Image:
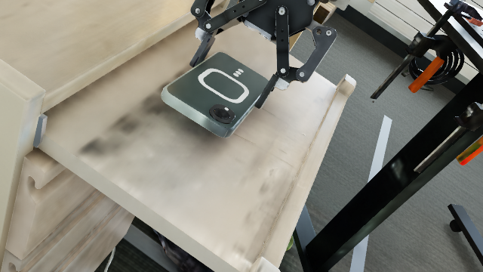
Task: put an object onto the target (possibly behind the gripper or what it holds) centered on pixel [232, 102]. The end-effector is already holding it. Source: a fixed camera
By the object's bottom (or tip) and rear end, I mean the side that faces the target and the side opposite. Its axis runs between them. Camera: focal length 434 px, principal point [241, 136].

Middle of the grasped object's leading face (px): [220, 93]
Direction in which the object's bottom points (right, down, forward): [-0.42, 0.74, 0.52]
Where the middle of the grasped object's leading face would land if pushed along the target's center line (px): [214, 103]
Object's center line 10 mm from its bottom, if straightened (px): [224, 86]

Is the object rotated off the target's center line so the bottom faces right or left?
Right

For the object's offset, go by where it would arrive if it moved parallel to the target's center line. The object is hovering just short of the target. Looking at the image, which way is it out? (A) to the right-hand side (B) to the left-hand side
B

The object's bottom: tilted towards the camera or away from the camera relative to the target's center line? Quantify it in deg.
7° towards

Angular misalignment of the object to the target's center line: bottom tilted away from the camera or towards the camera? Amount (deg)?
7° towards

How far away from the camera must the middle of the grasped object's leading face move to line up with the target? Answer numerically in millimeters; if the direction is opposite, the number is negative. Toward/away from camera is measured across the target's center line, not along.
+18.9

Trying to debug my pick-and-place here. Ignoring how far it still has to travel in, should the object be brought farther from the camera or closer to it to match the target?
Farther
